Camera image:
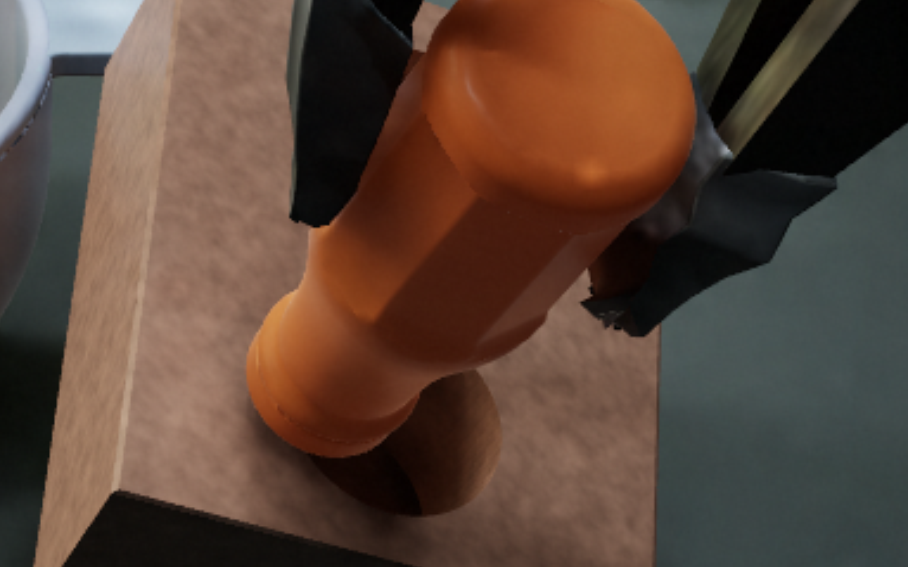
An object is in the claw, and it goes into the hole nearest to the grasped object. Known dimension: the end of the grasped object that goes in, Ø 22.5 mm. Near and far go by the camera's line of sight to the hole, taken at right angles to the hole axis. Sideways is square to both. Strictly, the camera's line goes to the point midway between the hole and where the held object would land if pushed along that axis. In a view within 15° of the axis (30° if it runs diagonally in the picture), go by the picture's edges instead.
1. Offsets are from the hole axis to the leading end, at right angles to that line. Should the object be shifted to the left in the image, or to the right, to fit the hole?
It should be shifted to the right.
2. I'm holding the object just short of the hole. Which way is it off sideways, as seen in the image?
Left.
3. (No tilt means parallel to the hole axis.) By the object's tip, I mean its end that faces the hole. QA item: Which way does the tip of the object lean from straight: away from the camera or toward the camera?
The tip leans 5° away from the camera.
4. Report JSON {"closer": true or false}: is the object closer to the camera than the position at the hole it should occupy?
{"closer": true}
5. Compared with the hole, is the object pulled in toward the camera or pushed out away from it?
Pulled in
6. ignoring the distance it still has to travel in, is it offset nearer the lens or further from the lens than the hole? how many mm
nearer the lens, 6 mm
